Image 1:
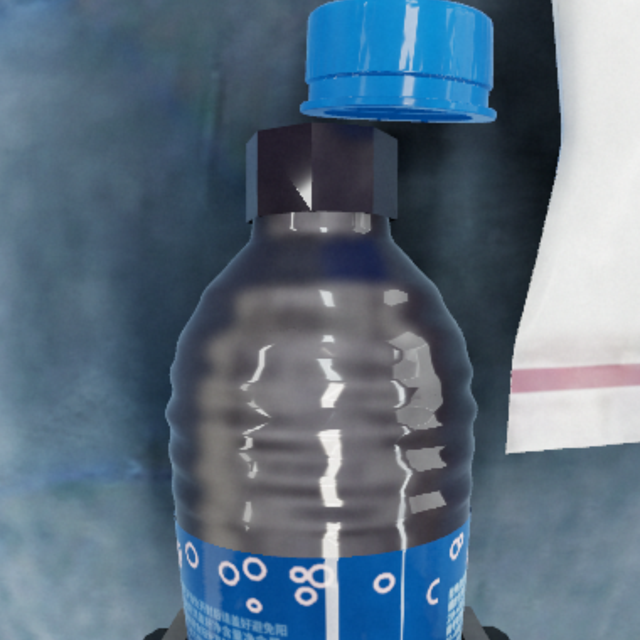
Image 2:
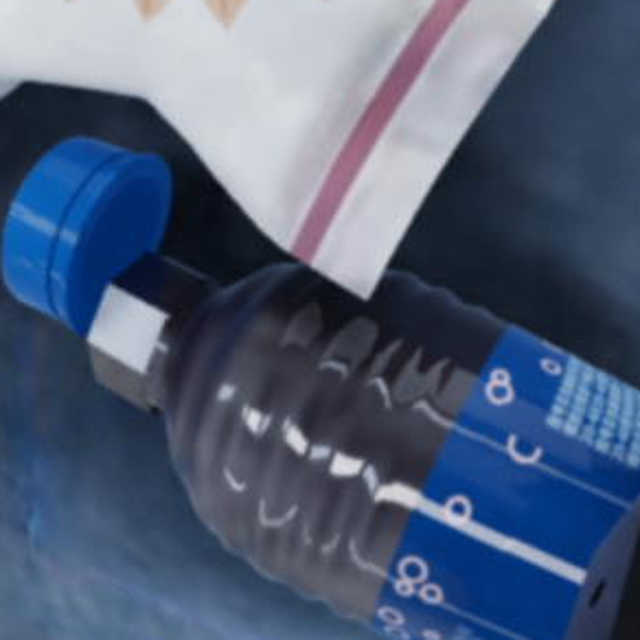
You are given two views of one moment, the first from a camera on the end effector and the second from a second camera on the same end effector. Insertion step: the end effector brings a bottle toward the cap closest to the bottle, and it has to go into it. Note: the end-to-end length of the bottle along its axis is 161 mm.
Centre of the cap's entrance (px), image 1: [398, 114]
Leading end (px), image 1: [321, 140]
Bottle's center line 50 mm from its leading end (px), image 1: [321, 414]
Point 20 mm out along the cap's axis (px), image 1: [394, 225]
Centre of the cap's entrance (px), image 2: [121, 246]
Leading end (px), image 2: [134, 318]
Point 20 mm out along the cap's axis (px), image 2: [209, 283]
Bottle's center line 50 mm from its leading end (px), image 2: [350, 431]
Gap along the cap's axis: 5 mm
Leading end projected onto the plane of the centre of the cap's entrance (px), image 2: [115, 310]
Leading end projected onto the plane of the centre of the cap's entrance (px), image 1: [321, 114]

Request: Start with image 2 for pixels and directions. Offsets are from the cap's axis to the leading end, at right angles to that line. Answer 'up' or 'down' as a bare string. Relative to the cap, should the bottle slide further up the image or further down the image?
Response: up

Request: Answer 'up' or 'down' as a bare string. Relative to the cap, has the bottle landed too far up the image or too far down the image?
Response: down

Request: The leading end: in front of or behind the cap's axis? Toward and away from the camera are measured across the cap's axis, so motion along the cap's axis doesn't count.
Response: Behind

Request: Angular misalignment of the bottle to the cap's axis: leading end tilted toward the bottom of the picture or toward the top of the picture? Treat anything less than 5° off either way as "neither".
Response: neither

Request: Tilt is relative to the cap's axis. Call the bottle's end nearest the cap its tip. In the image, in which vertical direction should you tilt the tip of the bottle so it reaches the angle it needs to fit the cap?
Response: Down

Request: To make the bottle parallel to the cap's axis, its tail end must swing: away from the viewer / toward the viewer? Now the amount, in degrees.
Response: Away, 10.1°

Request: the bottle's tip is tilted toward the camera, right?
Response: no

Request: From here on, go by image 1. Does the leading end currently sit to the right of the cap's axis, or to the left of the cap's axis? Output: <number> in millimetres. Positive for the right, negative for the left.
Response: -13

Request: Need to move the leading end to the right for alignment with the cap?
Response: Yes
